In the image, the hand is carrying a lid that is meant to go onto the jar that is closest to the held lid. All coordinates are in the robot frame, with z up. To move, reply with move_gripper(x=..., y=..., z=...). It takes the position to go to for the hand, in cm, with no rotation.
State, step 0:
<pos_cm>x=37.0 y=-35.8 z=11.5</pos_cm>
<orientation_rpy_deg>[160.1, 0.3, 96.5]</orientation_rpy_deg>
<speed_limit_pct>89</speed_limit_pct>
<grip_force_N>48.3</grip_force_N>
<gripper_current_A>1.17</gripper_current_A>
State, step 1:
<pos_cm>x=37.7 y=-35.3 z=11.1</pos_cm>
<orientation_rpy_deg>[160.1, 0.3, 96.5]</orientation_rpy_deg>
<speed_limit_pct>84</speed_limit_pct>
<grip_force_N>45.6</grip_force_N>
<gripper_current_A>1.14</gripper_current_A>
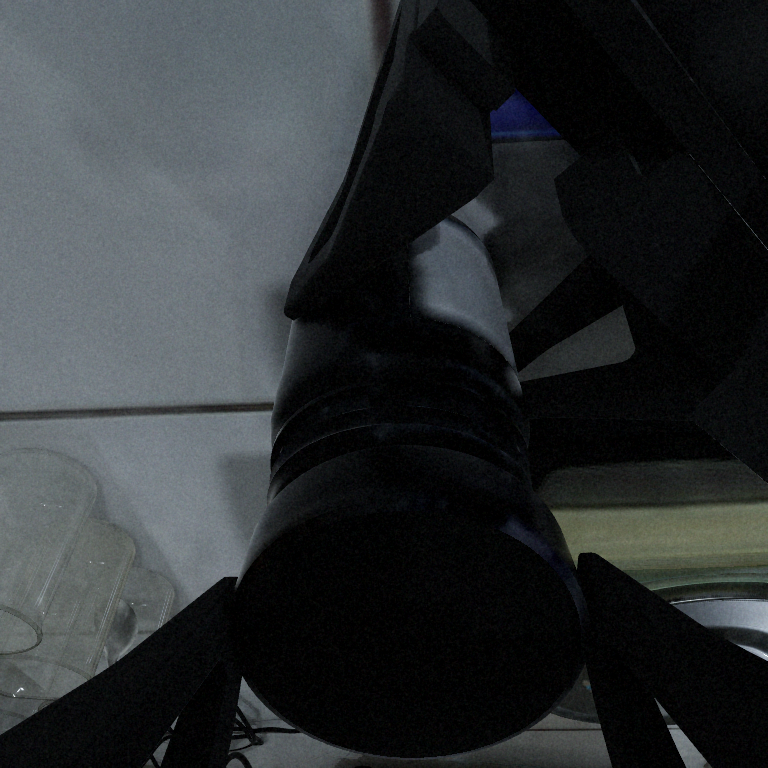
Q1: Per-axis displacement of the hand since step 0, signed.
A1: x=0.7 y=0.5 z=-0.4

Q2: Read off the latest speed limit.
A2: 84%

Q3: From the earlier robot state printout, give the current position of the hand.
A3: x=37.7 y=-35.3 z=11.1

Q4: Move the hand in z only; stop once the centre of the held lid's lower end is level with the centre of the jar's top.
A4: move_gripper(x=37.7, y=-35.3, z=9.9)
